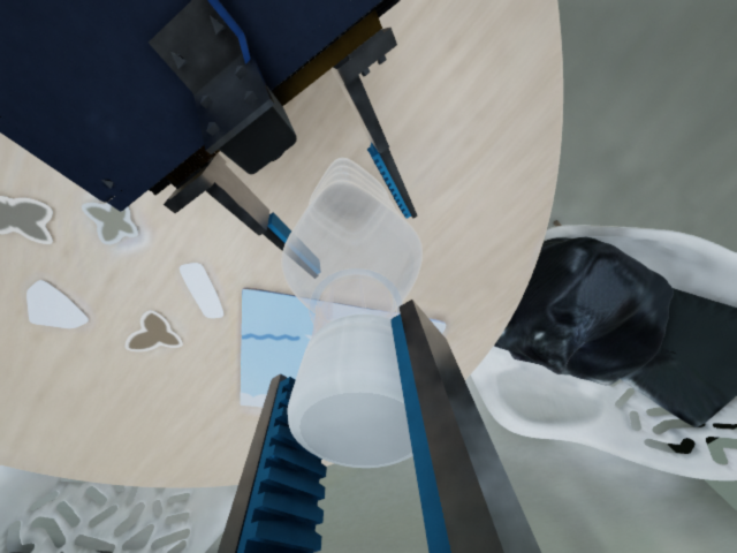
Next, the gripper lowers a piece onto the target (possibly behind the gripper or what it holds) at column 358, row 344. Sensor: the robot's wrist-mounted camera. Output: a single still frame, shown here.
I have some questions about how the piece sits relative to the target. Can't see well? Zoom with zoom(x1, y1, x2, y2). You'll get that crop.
zoom(260, 310, 450, 500)
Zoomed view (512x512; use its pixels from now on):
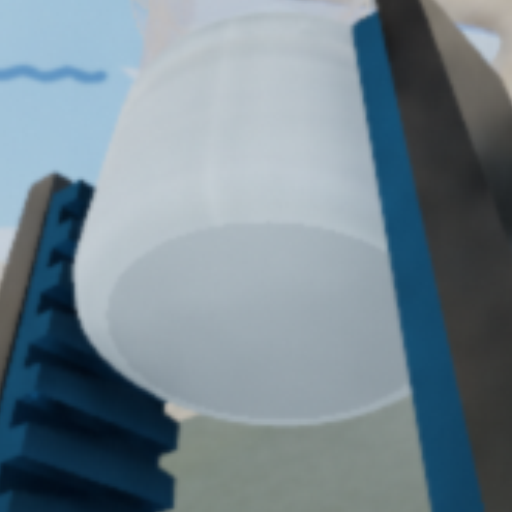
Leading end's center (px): [282, 124]
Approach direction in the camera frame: [-0.08, -0.47, 0.88]
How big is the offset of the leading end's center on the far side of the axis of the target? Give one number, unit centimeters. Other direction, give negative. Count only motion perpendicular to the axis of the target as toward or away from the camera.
0.00
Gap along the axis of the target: 0.50 cm
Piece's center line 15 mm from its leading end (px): [276, 253]
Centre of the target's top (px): [263, 93]
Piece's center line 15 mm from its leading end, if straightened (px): [295, 252]
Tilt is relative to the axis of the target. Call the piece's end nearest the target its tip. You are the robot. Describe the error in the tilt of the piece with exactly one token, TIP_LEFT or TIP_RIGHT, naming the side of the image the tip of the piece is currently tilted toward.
TIP_RIGHT
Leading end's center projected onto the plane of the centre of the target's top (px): [279, 91]
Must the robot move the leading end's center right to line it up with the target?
No
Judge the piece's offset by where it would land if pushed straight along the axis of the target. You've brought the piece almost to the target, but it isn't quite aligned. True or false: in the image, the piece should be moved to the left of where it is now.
True
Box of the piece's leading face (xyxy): [132, 3, 434, 223]
